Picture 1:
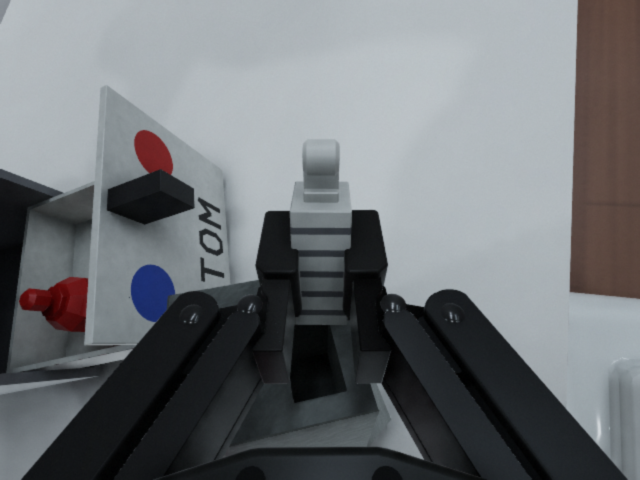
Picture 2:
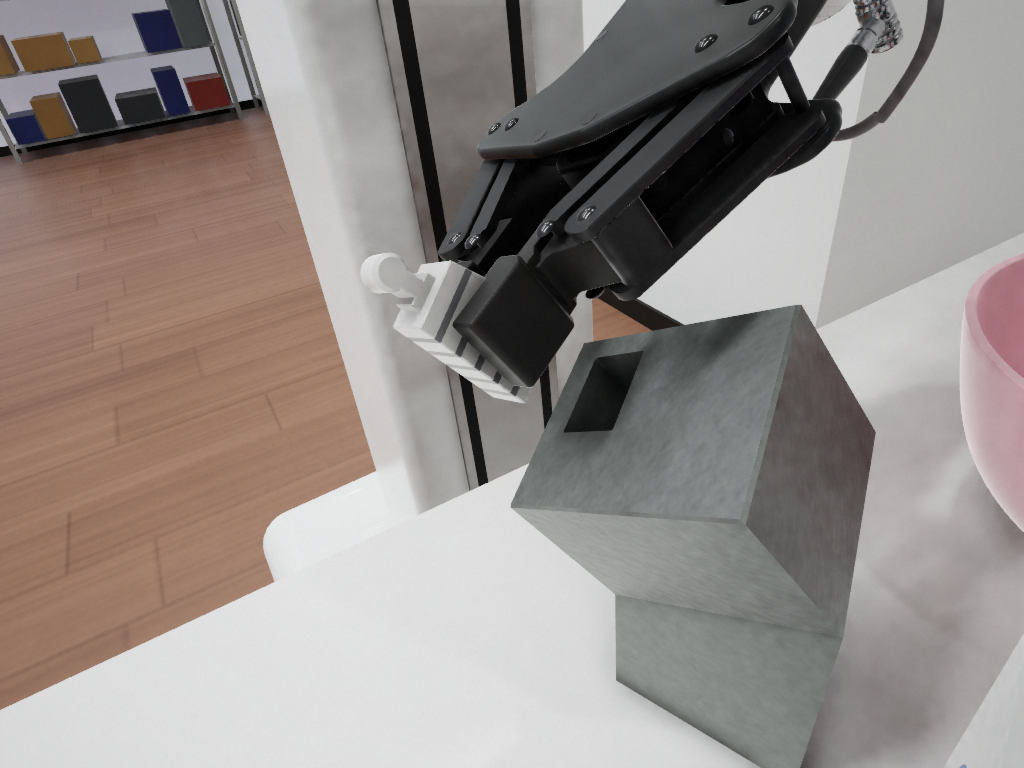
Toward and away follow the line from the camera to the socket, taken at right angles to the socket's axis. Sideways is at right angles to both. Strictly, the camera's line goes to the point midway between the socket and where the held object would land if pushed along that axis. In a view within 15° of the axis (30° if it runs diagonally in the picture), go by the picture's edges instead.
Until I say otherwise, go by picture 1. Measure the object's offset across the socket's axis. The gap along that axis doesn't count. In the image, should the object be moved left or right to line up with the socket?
Left
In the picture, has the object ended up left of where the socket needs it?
No
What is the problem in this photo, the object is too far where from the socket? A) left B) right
B
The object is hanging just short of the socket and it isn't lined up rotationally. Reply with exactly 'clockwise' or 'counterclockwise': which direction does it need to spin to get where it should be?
counterclockwise
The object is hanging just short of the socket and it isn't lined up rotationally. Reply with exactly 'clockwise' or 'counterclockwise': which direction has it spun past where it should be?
clockwise
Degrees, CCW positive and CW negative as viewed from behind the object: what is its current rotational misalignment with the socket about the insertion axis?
-13°
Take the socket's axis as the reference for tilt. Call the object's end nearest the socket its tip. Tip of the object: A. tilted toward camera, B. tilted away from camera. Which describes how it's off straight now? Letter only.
A
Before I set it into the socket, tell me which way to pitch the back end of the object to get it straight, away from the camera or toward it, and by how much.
Toward the camera by 14°
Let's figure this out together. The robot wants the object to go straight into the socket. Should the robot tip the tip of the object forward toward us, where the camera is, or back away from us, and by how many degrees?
Back away from us, 14 degrees.
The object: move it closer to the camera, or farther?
Closer
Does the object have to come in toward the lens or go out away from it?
in
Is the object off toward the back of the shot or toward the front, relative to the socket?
Toward the back
